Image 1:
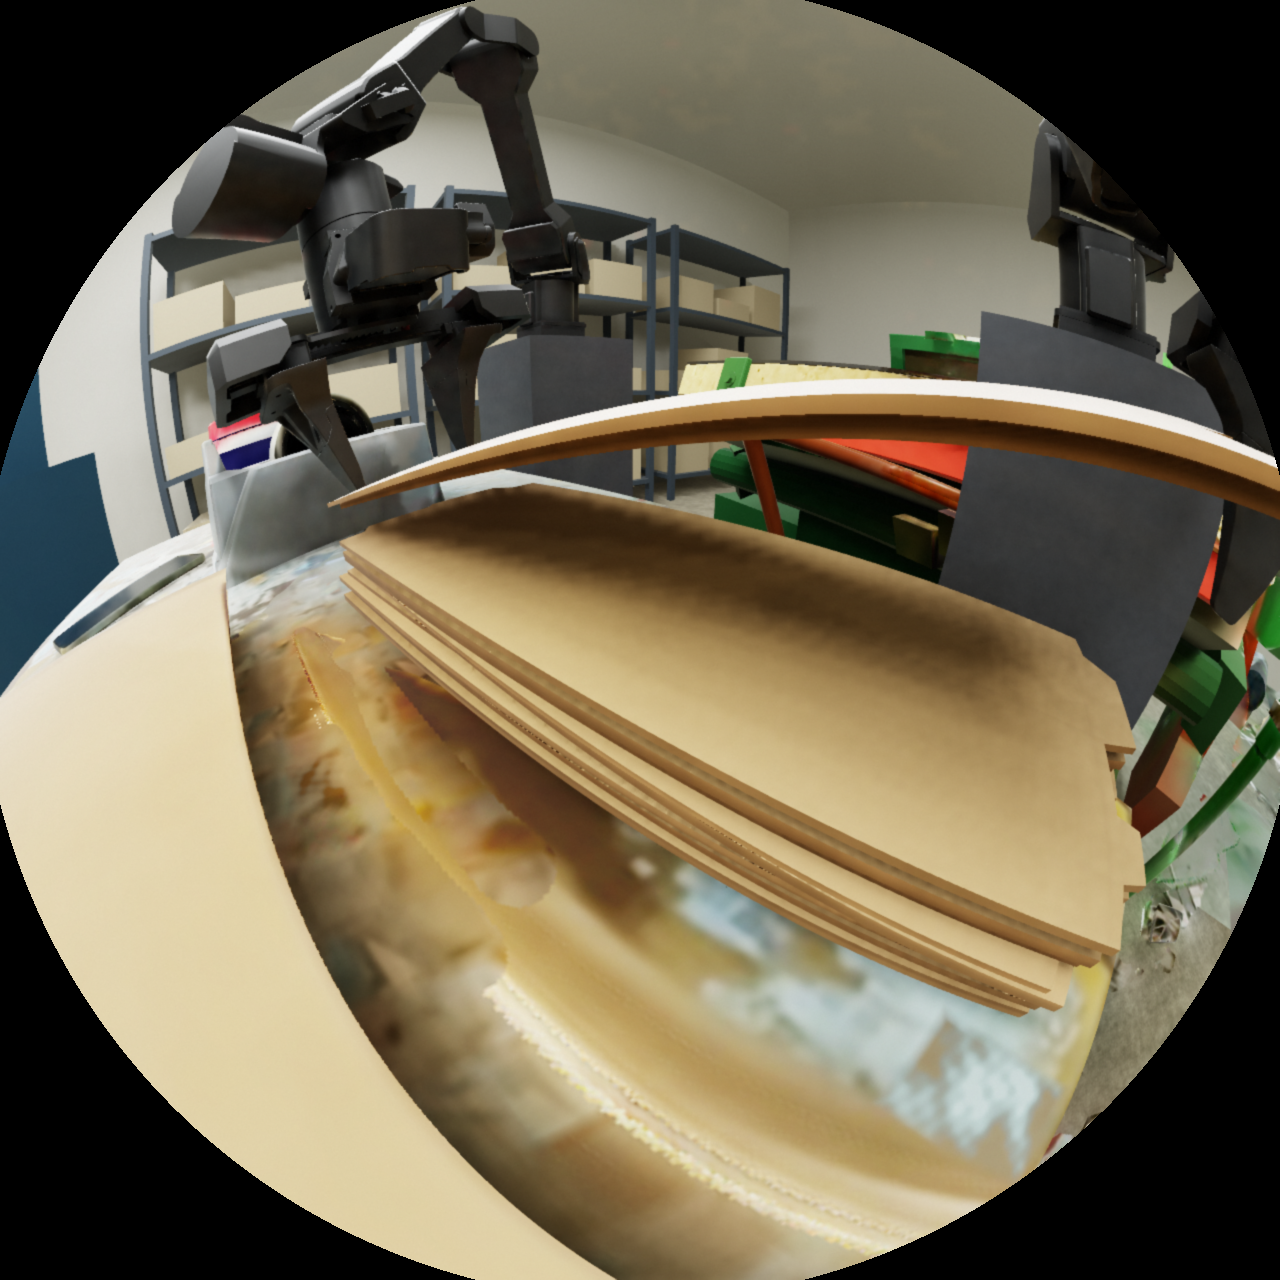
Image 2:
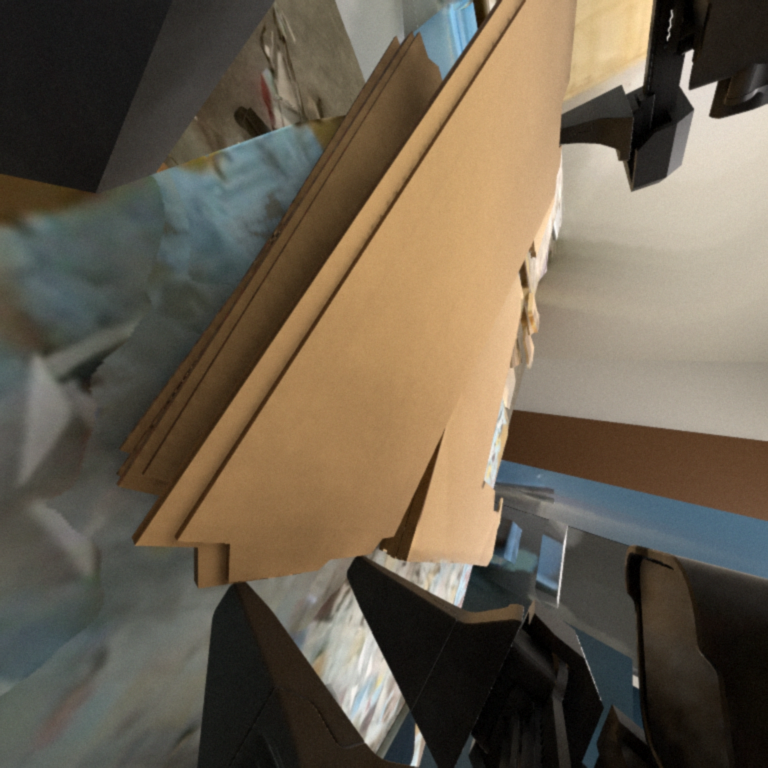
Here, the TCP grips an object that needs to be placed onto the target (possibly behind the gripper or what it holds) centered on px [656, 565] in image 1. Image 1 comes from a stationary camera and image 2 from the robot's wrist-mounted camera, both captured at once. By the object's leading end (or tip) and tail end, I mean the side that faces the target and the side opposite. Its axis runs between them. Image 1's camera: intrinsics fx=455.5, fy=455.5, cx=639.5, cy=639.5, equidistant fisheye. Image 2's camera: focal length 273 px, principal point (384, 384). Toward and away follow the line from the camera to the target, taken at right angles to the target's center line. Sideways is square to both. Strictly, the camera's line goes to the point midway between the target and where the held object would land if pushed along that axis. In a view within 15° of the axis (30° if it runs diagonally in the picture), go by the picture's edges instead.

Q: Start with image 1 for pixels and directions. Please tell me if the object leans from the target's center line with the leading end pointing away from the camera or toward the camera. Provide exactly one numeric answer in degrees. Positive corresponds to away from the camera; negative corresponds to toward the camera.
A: -0.7
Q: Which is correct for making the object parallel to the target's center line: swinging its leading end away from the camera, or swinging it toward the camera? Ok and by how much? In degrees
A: Away, 0.7°
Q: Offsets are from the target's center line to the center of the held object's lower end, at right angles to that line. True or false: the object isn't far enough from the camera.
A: False
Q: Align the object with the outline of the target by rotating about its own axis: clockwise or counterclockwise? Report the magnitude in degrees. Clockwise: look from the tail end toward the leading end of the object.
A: Clockwise, 0.3°
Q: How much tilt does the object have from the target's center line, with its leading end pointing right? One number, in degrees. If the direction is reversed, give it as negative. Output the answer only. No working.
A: 11.9
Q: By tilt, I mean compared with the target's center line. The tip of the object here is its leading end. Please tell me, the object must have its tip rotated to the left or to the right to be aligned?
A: To the left.
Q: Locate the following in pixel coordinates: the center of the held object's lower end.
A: (648, 420)
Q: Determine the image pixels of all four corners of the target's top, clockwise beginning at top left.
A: (332, 537), (520, 480), (1103, 650), (1172, 968)
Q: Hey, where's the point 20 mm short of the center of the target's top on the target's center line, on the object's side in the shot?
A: (657, 504)
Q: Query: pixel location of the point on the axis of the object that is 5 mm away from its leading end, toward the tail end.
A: (644, 404)
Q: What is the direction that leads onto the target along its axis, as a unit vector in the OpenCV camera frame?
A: [0.00, 0.85, 0.52]
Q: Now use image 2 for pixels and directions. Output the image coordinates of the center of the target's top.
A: (395, 272)
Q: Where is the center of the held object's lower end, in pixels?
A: (459, 261)
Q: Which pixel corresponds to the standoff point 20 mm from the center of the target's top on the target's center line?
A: (423, 266)
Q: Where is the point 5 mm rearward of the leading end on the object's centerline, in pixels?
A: (468, 261)
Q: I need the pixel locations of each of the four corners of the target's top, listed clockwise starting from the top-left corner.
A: (426, 20), (477, 200), (362, 540), (113, 520)
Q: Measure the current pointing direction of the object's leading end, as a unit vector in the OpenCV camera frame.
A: [-0.77, -0.28, 0.57]
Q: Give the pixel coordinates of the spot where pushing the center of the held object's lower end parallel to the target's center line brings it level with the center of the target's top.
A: (387, 276)
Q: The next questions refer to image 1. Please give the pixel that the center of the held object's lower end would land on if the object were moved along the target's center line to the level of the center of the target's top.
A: (646, 556)
